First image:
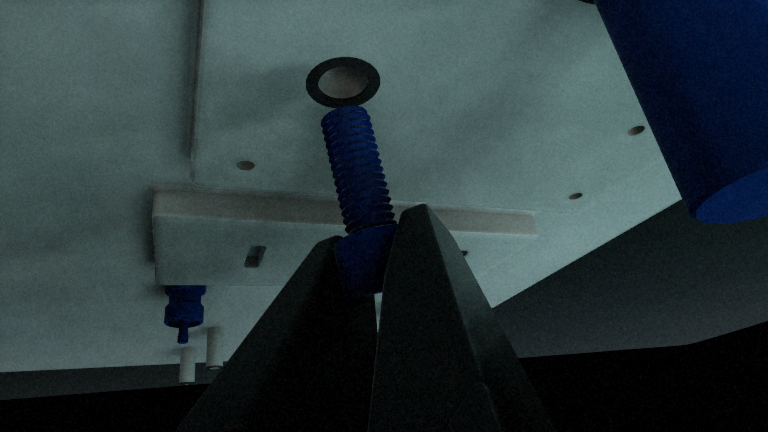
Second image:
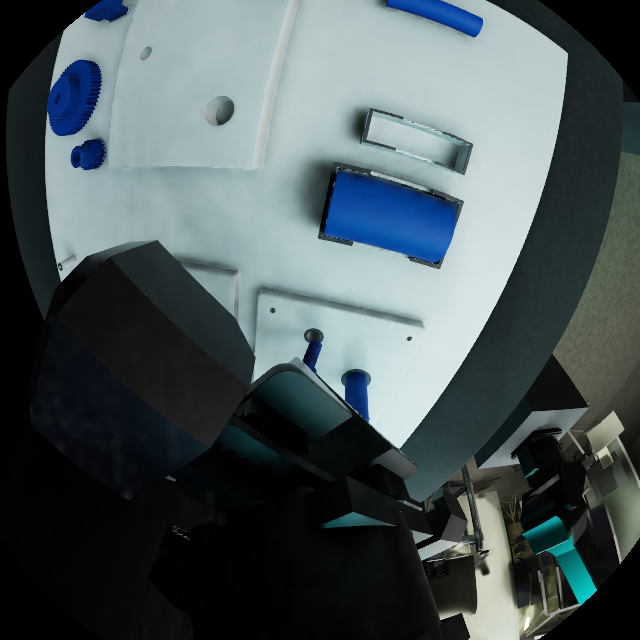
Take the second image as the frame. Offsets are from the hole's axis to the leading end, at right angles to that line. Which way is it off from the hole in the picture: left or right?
Right

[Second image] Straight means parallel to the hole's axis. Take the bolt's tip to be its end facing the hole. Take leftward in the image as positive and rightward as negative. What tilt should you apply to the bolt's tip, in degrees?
9°

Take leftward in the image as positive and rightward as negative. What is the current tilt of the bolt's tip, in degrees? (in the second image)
-9°

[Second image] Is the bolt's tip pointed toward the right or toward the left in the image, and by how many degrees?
Toward the right, 9°

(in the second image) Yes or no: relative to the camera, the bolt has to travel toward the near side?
No

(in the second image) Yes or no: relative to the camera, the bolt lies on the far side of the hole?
No

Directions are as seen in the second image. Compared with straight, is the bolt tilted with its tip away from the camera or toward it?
It's tilted with its tip toward the camera.

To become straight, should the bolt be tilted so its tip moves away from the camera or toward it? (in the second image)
It should be tilted so its tip moves away from the camera.

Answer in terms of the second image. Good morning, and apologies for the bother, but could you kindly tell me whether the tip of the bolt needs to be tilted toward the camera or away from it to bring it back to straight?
Away
